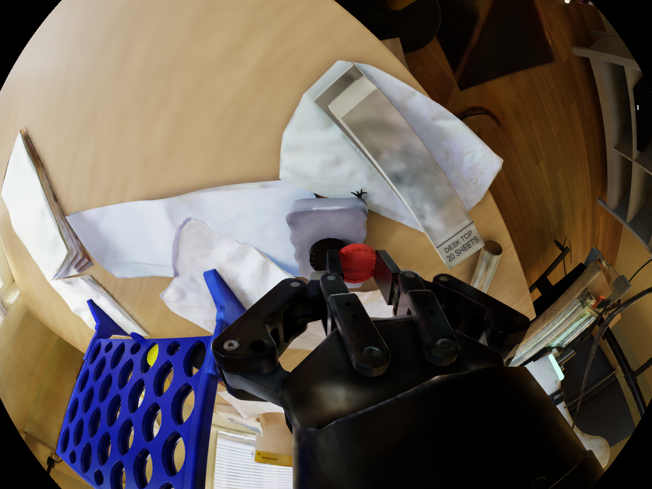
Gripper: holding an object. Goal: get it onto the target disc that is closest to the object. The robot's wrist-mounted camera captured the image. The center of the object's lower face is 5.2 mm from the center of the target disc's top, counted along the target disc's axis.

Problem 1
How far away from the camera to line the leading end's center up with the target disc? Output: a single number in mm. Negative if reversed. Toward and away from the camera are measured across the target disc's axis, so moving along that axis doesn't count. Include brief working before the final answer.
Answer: Leading end at (356, 261), target disc at (331, 260)
Gap along the axis ≈ 5.2 mm
Pushed straight on, it lands at (355, 256)
Its miss has a component of 0.5 px towards the camera
Scale that way ≈ 1.03 px/mm
Offset = 0.5 / 1.03 = 0.5 mm
=> 0.5
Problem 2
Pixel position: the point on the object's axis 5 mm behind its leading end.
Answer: (357, 265)
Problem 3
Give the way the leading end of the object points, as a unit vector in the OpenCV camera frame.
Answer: [-0.06, -0.55, 0.83]
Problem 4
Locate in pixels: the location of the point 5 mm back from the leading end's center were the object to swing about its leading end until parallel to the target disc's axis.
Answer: (357, 266)
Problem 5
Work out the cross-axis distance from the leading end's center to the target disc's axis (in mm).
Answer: 17.7 mm
